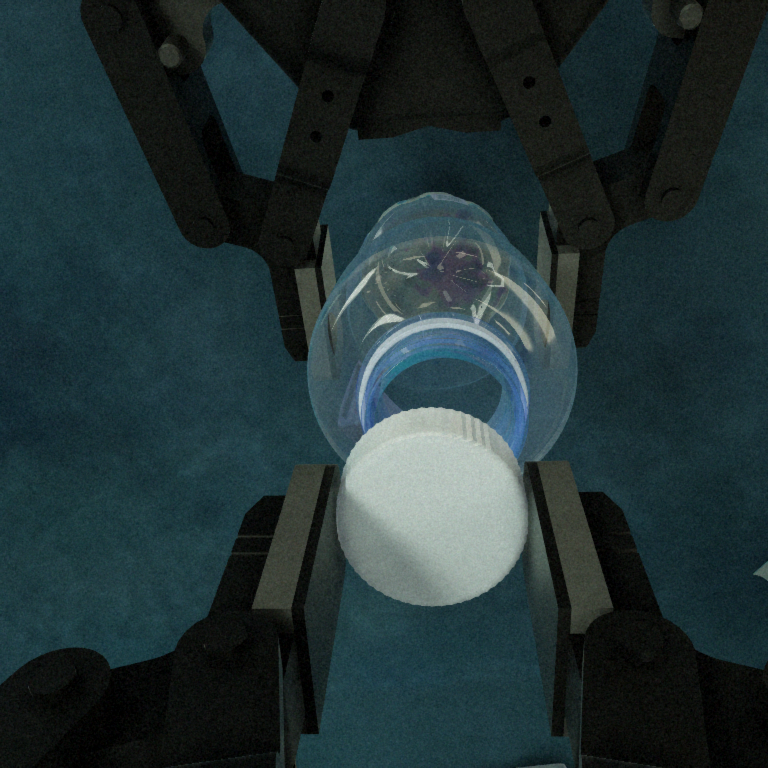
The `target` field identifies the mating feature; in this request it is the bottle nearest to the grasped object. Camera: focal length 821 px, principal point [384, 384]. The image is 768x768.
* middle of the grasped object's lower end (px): [431, 492]
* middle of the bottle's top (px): [444, 426]
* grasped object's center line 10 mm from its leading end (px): [431, 519]
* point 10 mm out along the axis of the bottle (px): [445, 447]
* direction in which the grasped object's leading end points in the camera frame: [0.05, -0.30, 0.95]
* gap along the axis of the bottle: 2 mm
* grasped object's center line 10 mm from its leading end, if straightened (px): [431, 518]
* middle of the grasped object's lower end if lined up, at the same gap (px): [444, 430]
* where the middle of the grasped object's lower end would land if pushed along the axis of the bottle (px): [431, 487]

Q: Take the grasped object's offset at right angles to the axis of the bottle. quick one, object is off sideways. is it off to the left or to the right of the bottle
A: to the left

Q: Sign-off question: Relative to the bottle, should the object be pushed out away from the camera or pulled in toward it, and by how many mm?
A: In toward the camera, 11 mm

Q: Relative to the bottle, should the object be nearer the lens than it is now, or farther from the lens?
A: Nearer

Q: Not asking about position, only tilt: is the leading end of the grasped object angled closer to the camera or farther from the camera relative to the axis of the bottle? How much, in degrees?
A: 1° closer
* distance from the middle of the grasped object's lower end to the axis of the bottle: 12 mm
